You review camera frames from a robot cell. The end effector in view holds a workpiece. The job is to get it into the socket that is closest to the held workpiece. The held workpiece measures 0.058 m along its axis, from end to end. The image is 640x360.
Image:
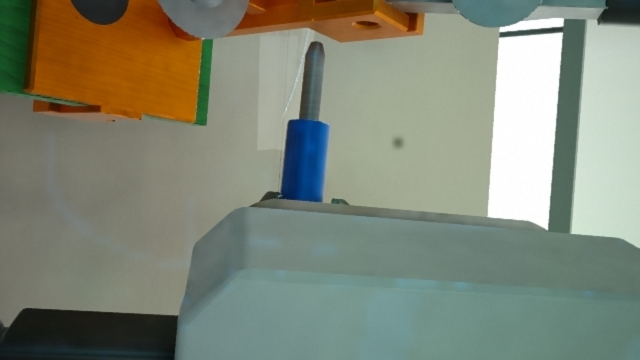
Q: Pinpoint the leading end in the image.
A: (316, 42)
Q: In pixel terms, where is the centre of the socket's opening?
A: (366, 25)
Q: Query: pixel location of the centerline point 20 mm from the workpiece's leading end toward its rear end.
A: (309, 108)
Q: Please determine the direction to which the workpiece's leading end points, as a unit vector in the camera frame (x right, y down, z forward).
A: [0.10, -0.99, 0.11]
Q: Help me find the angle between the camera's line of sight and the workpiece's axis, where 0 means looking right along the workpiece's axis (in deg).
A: 71.3
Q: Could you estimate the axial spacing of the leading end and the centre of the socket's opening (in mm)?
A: 3
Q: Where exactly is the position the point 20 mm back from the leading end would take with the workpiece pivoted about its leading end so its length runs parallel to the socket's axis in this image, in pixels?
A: (310, 110)
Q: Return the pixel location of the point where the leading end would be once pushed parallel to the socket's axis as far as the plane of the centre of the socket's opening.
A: (317, 31)
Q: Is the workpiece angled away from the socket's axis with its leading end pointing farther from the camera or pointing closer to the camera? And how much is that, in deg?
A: 5.9 degrees farther
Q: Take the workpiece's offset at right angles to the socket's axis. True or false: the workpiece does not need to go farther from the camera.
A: True
